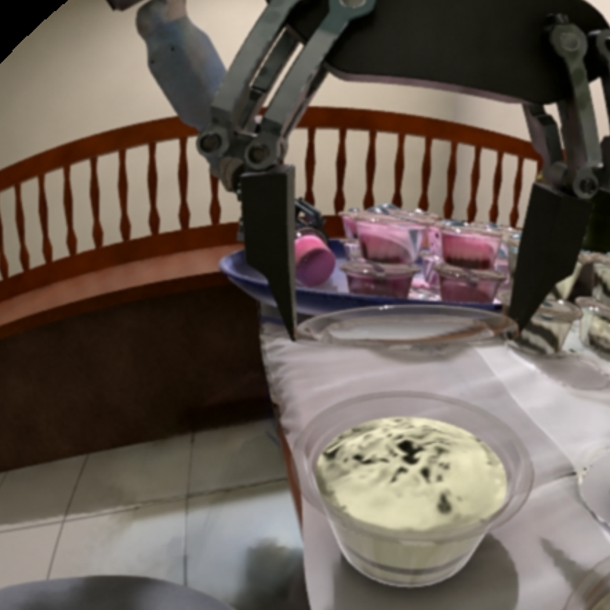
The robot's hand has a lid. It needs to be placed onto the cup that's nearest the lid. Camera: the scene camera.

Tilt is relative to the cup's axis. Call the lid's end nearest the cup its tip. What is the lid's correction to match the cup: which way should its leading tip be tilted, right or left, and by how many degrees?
Left, 6 degrees
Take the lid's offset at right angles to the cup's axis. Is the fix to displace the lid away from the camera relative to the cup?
No
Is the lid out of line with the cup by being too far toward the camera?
No
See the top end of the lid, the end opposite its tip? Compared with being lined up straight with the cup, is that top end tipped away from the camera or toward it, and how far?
Away from the camera, 27 degrees.
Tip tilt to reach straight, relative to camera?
27° away from the camera.
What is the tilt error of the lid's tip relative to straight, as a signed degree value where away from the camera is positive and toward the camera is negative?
-27°
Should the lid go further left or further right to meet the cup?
right
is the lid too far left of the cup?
yes
